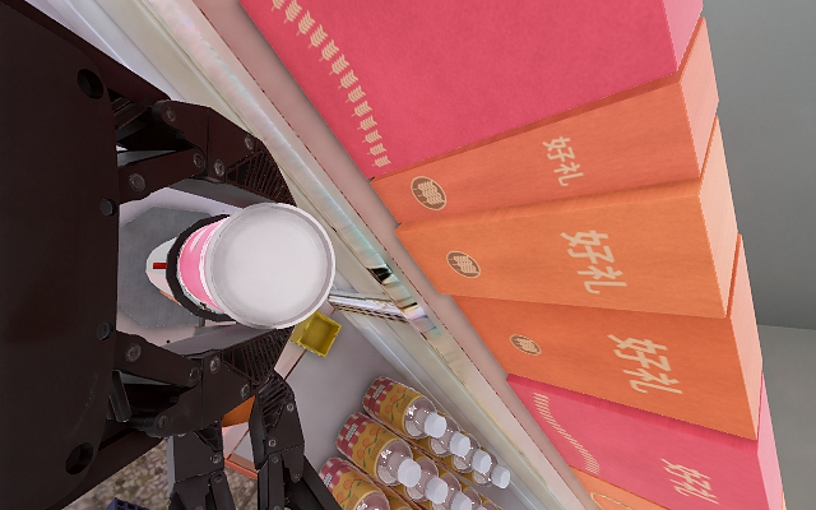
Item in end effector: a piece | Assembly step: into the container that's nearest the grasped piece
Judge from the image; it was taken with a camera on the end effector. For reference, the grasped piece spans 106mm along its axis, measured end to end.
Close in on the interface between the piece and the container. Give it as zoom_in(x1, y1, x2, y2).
zoom_in(130, 170, 330, 370)
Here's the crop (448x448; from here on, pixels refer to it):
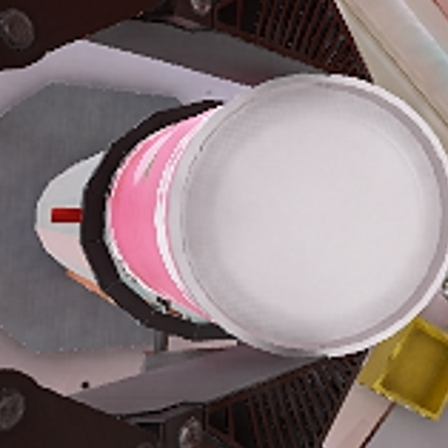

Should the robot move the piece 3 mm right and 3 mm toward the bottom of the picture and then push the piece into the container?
Yes. It's already straight, so go ahead.
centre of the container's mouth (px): (226, 220)
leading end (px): (218, 212)
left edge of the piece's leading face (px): (104, 212)
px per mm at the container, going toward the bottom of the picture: 3.1
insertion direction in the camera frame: [-0.64, 0.02, 0.77]

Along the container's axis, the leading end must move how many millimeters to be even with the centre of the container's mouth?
Hard to tell when looking along the axis: about 0 to 22 mm. A side view would settle it.
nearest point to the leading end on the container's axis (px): (227, 220)
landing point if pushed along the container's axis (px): (217, 212)
